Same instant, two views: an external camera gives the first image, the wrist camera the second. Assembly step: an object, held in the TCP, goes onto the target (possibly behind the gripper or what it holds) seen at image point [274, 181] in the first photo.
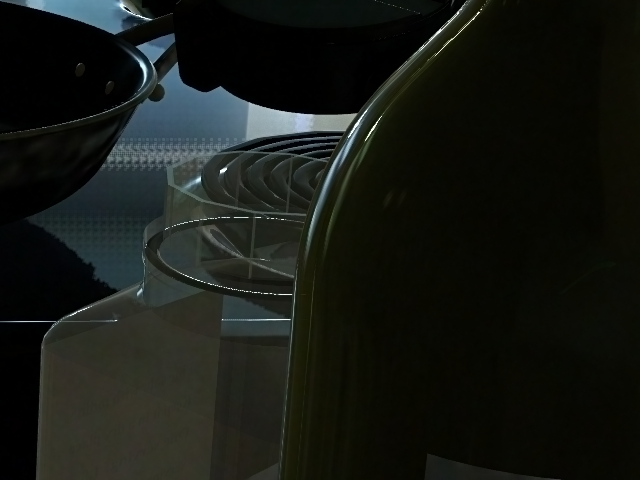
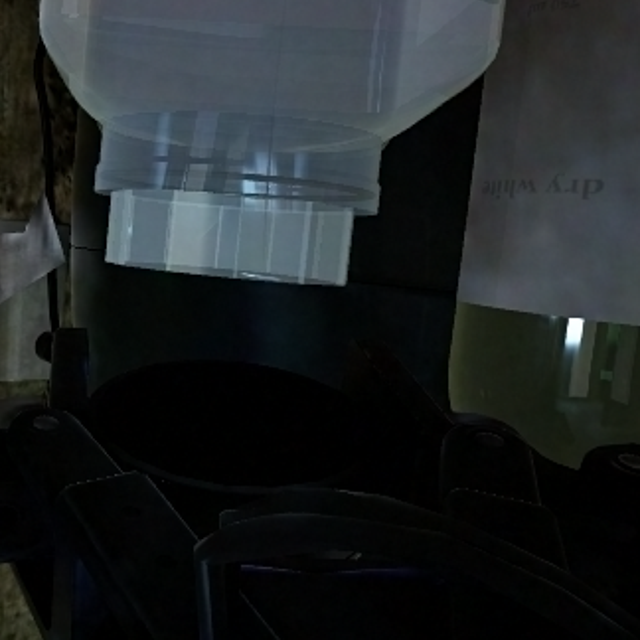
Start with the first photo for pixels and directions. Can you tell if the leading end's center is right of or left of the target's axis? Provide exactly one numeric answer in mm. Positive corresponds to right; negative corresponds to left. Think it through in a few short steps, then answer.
Leading end at (332, 59), target at (274, 181)
Gap along the axis ≈ 26.6 mm
Pushed straight on, it lands at (321, 173)
Its miss has a component of 46.4 px right
Scale that way ≈ 4.46 px/mm
Offset = 46.4 / 4.46 = 10.4 mm
Answer: 10.4
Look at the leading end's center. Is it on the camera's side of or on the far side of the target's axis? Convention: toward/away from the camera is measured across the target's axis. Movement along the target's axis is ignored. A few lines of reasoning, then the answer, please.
The first photo: leading end at (332, 59), target at (274, 181)
The second photo: leading end at (228, 415), target at (223, 272)
Let g be the gap along the axis, d the offset away from the first photo's camera, and s the offset to the right in the first photo
s ≈ 10.4 mm
In the first photo it looks 28.1 mm out along the axis: 0.96 g + 0.28 d = 28.1
In the second photo it looks 3.6 mm across the axis (right is positive): -0.54 d + 0.84 s = 3.6
Solving: g = 26.5 mm, d = 9.5 mm
Answer: far side
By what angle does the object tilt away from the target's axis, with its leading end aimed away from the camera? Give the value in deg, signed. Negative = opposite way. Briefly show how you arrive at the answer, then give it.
Leading end at (332, 59)
10 mm back along its center line: (331, 17)
If it were straight, that would be at (336, 14)
The difference has a component of 1.9 px towards the camera
At about 0.87 px/mm, that's 1.9 / 0.87 = 2.2 mm
Its back end leans asin(2.2 / 10) = 13° that way, so its leading end points away from the camera
Answer: 13
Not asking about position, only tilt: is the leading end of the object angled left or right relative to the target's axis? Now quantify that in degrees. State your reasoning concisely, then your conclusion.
Leading end at (332, 59)
10 mm back along its center line: (331, 17)
If it were straight, that would be at (336, 14)
The difference has a component of 4.9 px left
At about 4.56 px/mm, that's 4.9 / 4.56 = 1.1 mm
Its back end leans asin(1.1 / 10) = 6° that way, so its leading end points right
Answer: 6 deg right
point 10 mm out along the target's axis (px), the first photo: (278, 138)
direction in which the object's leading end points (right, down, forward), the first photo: [0.02, 0.86, 0.52]
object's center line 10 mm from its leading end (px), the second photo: (224, 461)
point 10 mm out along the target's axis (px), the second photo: (218, 320)
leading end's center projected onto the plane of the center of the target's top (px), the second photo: (243, 276)
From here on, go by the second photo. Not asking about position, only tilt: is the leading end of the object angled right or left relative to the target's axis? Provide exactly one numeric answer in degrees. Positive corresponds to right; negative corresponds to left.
-2
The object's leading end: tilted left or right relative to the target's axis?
left
